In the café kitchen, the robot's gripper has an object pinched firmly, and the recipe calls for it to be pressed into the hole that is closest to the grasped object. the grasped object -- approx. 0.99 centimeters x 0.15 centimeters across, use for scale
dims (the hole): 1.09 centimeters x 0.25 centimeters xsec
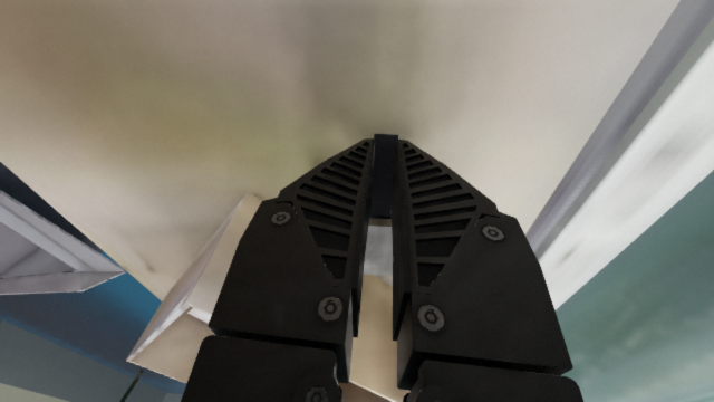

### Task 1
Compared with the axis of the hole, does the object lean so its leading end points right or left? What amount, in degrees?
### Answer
1° left
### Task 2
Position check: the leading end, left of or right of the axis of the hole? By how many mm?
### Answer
0.2 mm right
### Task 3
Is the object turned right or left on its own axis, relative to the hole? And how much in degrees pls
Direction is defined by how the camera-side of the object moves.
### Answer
11° left
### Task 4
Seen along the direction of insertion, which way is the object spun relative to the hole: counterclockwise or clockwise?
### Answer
It's spun clockwise.
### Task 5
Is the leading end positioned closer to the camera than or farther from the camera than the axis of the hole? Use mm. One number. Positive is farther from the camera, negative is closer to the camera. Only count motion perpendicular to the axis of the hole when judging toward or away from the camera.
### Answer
-0.4
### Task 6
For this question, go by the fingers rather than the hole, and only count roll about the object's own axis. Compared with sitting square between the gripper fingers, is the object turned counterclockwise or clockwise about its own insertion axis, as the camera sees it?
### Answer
Clockwise
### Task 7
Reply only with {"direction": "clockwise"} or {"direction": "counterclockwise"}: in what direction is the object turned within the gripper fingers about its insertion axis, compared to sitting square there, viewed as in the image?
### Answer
{"direction": "clockwise"}
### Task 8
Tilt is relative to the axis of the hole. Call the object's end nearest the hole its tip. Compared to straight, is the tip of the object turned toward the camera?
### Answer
Yes
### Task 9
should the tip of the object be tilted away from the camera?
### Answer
yes
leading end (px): [380, 215]
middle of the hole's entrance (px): [379, 216]
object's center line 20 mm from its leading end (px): [383, 175]
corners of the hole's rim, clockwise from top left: [368, 214], [391, 215], [391, 218], [368, 217]
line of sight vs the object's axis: 61°
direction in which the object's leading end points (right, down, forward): [-0.02, 0.90, 0.43]
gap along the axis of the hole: 1.3 mm
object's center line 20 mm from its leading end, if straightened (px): [382, 180]
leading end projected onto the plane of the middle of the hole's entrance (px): [380, 217]
